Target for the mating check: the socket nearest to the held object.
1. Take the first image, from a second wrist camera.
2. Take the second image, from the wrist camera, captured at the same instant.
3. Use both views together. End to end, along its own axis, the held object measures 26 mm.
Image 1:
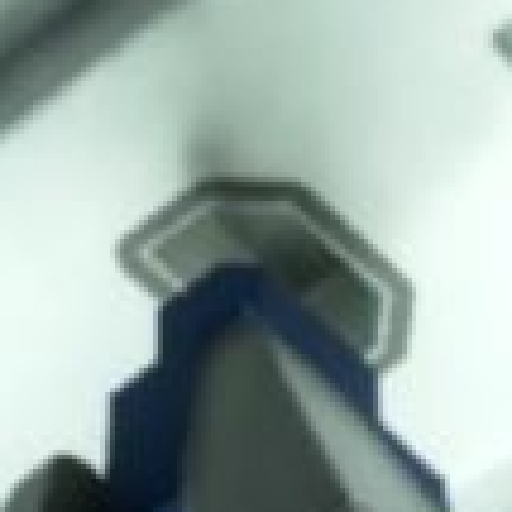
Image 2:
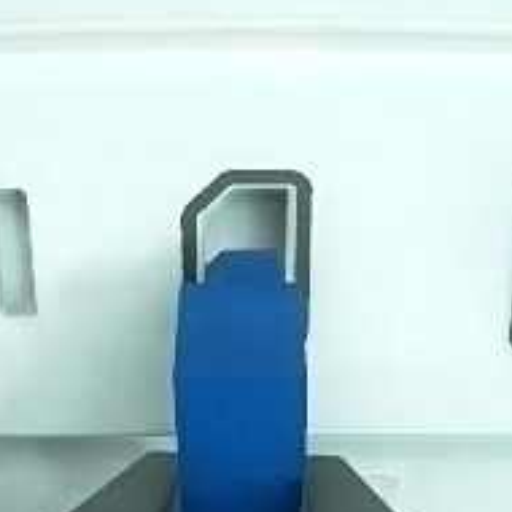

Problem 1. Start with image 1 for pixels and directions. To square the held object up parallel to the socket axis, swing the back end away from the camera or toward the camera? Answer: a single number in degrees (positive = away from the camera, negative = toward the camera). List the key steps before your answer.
Leading end at (277,349)
10 mm back along its center line: (279,437)
If it were straight, that would be at (287,443)
The difference has a component of 6.9 px toward the camera
At about 11.03 px/mm, that's 6.9 / 11.03 = 0.6 mm
Its back end leans asin(0.6 / 10) = 3° that way, so its leading end points away from the camera
Answer: +3
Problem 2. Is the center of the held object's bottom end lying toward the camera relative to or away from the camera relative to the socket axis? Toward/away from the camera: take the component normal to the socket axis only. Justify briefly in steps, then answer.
Image 1: leading end at (277,349), socket at (281,288)
Image 2: leading end at (243,314), socket at (246,263)
Let g be the gap along the axis, d the offset away from image 1's camera, and s the offset to the right in image 1
s ≈ -0.8 mm
In image 1 it looks 4.2 mm out along the axis: 0.63 g + 0.78 d = 4.2
In image 2 it looks 5.6 mm out along the axis: 0.45 g - 0.73 d - 0.52 s = 5.6
Solving: g = 8.8 mm, d = -1.7 mm
Answer: toward
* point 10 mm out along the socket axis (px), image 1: (291,377)
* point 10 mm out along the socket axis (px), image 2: (246,304)
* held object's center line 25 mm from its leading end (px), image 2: (242,458)
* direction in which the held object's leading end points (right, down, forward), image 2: [0.03, -0.65, 0.76]
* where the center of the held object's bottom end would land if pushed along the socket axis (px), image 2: (243,277)
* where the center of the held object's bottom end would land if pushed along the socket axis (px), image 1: (269,272)
